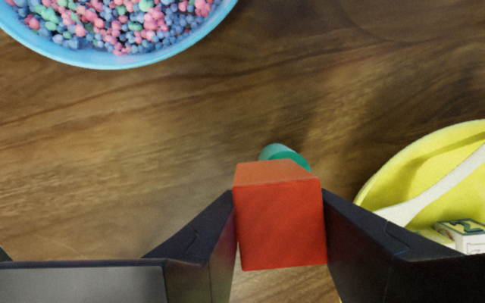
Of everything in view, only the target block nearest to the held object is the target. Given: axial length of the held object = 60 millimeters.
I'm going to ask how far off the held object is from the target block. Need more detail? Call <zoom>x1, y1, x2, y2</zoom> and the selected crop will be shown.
<zoom>190, 120, 340, 270</zoom>
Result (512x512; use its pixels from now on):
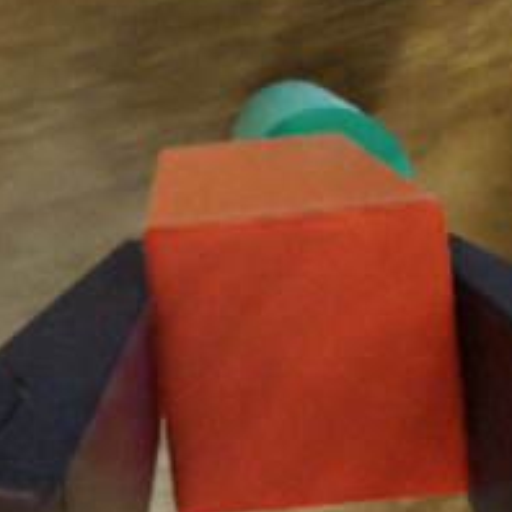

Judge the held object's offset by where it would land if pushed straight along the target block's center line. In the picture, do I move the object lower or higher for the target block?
Move it higher in the picture.

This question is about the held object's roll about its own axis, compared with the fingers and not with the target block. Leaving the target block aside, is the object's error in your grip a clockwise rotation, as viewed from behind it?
No

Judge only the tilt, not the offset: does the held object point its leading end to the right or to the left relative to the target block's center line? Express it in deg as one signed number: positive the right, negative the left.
0

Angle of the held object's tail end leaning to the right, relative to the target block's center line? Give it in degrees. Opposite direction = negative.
0
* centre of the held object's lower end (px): x=261, y=230
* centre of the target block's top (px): x=328, y=188
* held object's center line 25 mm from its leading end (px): x=276, y=268
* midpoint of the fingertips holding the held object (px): x=278, y=280
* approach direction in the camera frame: [0.01, -0.09, 1.00]
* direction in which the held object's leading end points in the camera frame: [0.01, -0.08, 1.00]

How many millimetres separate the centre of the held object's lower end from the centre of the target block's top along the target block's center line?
Hard to tell from nearly end-on: roughly 7 to 25 mm. A look from the side would help.
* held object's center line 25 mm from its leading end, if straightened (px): x=276, y=270
